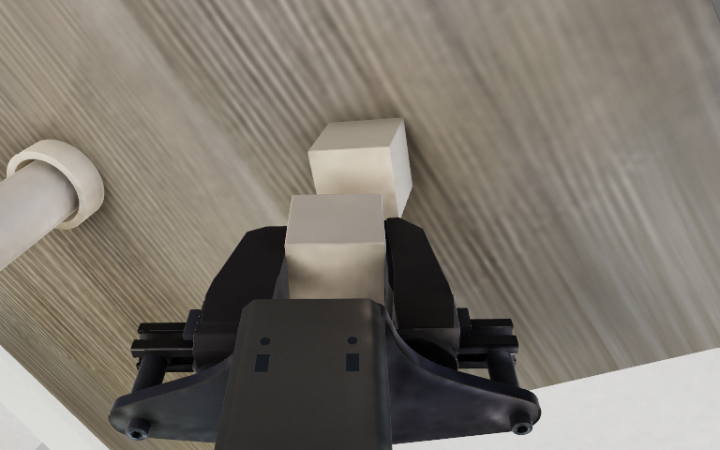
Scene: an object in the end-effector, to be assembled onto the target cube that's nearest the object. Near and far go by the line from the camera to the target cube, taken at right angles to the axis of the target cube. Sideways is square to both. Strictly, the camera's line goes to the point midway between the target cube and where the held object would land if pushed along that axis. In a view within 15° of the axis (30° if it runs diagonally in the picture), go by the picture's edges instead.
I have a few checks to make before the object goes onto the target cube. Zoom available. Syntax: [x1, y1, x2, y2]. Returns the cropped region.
[220, 90, 470, 340]
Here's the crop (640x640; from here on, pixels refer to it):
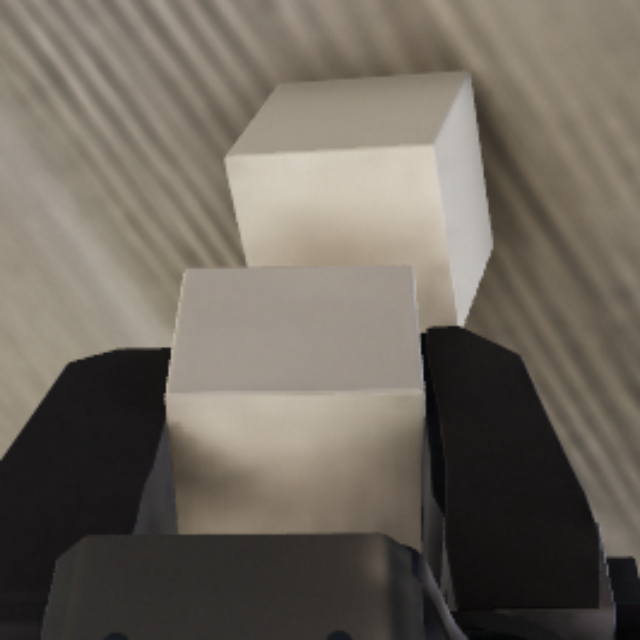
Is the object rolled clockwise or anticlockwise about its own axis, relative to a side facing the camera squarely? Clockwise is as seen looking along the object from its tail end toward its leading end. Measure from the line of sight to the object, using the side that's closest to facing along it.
anticlockwise
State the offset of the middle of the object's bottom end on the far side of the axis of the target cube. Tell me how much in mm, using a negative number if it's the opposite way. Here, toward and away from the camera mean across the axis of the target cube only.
5.4
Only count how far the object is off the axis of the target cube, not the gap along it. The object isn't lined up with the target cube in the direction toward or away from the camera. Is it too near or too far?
Too far
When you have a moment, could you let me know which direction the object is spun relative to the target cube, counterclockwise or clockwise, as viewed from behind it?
Clockwise
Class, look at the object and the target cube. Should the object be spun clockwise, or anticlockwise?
anticlockwise
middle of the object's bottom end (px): (302, 361)
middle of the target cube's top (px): (342, 248)
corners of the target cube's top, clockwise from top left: (219, 154), (434, 145), (462, 340), (260, 341)
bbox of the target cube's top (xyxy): [219, 145, 462, 341]
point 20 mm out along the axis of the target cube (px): (303, 320)
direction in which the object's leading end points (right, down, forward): [-0.02, -0.56, 0.83]
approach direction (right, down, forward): [0.25, -0.52, 0.82]
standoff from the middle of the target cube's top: 20.9 mm
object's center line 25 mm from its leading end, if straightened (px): (243, 472)
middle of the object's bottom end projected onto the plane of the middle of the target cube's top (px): (342, 285)
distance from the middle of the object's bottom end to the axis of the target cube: 6.0 mm
